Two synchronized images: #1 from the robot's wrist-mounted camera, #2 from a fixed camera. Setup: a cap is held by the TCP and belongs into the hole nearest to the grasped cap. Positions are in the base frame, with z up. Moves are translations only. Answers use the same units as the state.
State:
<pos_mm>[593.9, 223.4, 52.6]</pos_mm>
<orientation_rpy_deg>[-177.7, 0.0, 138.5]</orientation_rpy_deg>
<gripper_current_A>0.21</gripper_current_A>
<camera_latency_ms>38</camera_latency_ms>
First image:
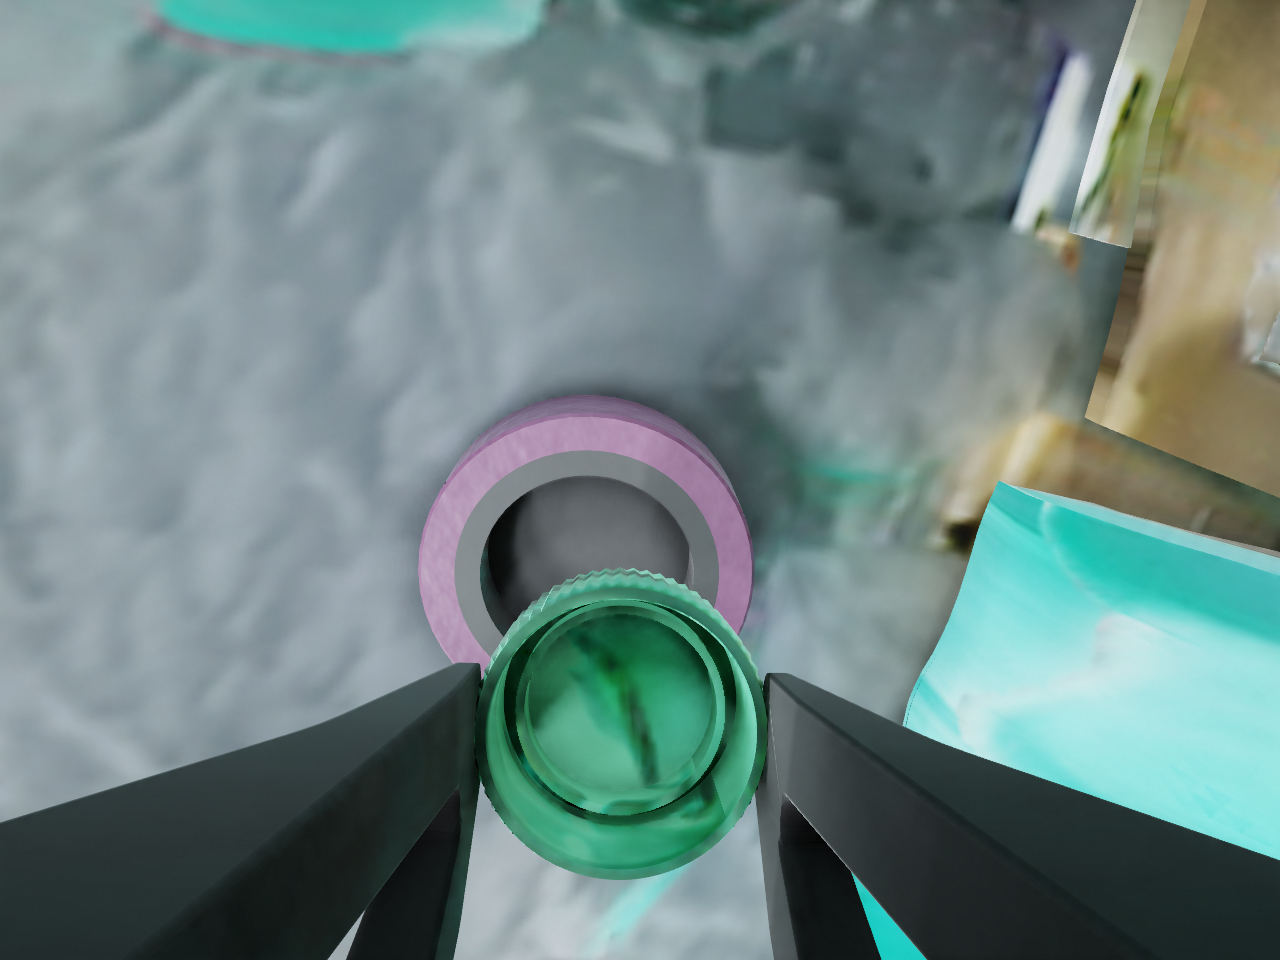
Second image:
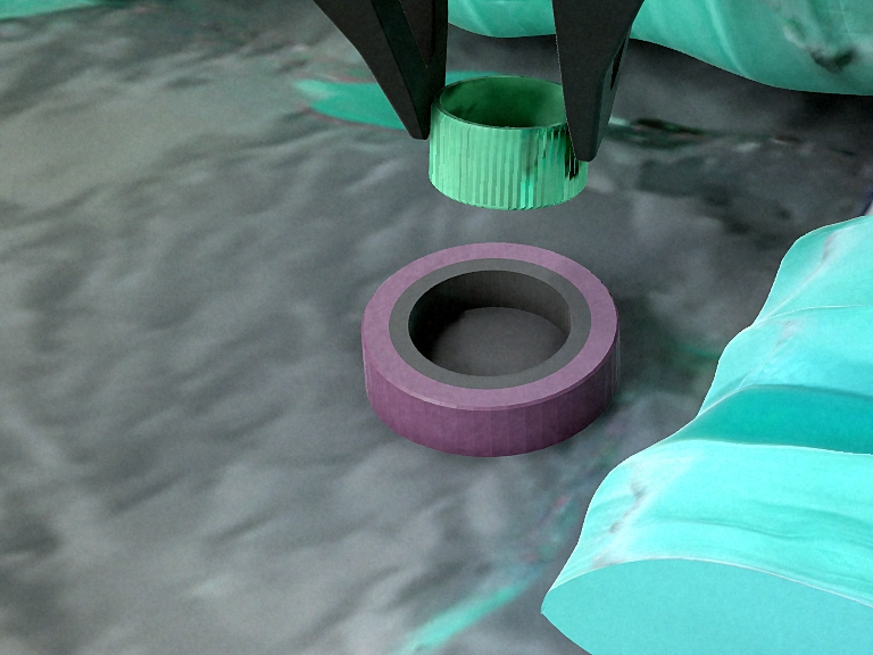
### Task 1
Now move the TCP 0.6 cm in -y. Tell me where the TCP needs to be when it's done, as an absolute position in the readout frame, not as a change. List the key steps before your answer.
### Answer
Now at [593.9, 223.4, 52.6]
Move by [0.0, -6.0, 0.0]
x: 593.9 + 0.0 = 593.9
y: 223.4 - 6.0 = 217.4
z: 52.6 + 0.0 = 52.6
Answer: [593.9, 217.4, 52.6]
